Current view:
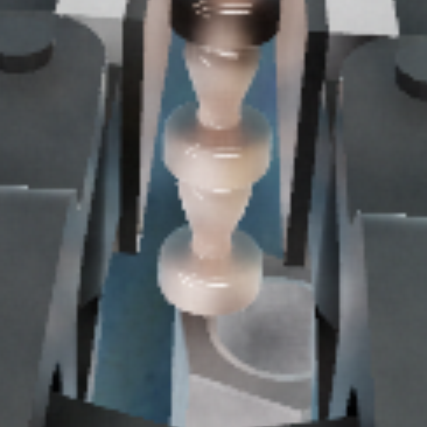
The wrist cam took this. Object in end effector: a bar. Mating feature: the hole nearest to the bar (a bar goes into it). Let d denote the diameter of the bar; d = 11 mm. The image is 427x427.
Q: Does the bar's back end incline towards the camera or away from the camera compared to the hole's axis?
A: Away
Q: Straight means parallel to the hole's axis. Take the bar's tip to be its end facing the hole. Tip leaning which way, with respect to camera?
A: Toward the camera.
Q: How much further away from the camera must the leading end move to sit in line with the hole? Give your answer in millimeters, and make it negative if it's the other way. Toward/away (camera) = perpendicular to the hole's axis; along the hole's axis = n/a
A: -4.0
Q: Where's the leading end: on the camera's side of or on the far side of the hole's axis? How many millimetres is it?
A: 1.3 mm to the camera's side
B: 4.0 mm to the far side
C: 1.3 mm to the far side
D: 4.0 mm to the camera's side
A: B
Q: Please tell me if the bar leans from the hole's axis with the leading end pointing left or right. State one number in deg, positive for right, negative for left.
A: 0
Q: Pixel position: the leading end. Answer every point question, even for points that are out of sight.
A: (209, 285)
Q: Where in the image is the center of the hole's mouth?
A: (280, 326)
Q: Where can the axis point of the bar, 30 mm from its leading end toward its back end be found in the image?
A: (223, 43)
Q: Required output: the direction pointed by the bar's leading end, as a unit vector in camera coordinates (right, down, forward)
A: [-0.02, 0.89, 0.45]
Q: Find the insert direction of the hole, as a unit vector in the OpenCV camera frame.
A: [-0.02, 0.86, 0.50]
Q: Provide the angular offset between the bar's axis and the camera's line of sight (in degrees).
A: 51°
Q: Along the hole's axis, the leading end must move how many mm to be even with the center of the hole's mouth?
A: 1.2 mm
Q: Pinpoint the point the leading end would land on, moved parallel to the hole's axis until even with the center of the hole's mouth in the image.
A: (208, 294)
